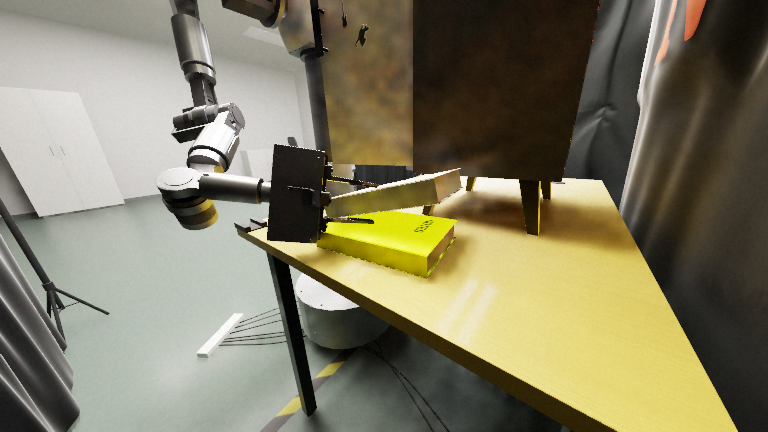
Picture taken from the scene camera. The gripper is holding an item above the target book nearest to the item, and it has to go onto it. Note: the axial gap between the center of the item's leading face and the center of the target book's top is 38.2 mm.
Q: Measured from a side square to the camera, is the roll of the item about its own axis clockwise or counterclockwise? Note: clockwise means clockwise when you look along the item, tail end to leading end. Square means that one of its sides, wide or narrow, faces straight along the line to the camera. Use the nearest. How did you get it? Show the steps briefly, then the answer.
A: Across its leading end, its midline runs from (353, 209) to (453, 194)
Square to the camera, that would run from (341, 215) to (453, 190)
So it's rolled about 30° clockwise
Answer: Clockwise
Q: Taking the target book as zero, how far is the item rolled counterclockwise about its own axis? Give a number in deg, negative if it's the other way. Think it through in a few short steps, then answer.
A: Across its leading end, its midline runs from (353, 209) to (453, 194)
Matched to the target book, that would run from (353, 209) to (453, 194)
So it's rolled about 0°
Answer: 0
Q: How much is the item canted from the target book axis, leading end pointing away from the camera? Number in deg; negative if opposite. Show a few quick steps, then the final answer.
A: If it were straight, the item would be seen about 75° from end-on
It's seen about 83° from end-on
Its tail end leans 83 - 75 = 8° farther from the camera, so its leading end points closer to the camera
Answer: -8
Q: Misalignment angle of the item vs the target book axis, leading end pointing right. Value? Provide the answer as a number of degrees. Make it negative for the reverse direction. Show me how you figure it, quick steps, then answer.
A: Leading end at (396, 203)
30 mm back along its center line: (393, 189)
If it were straight, that would be at (396, 189)
The difference has a component of 2.8 px left
At about 0.49 px/mm, that's 2.8 / 0.49 = 5.7 mm
Its tail end leans asin(5.7 / 30) = 11° that way, so its leading end points right
Answer: 11
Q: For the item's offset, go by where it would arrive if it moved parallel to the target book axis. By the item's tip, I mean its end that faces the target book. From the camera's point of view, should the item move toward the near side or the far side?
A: Toward the near side.
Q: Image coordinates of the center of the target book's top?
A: (387, 224)
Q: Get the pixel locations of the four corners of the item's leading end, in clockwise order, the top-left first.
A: (327, 219), (373, 202), (464, 187), (438, 204)
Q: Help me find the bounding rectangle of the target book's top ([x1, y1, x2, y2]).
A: [313, 206, 457, 255]
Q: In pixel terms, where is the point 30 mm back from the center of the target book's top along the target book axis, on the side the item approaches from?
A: (386, 210)
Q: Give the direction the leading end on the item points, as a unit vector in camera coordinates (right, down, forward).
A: [0.22, 0.96, 0.16]
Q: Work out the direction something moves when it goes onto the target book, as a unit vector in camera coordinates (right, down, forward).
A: [0.04, 0.95, 0.32]
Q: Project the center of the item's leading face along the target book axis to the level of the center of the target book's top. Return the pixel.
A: (396, 220)
